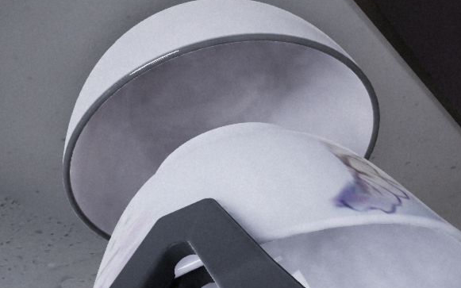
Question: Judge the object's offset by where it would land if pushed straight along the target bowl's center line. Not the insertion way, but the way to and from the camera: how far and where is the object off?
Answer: 4.5 mm too far from the camera

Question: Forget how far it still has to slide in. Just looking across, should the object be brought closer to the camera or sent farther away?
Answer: closer
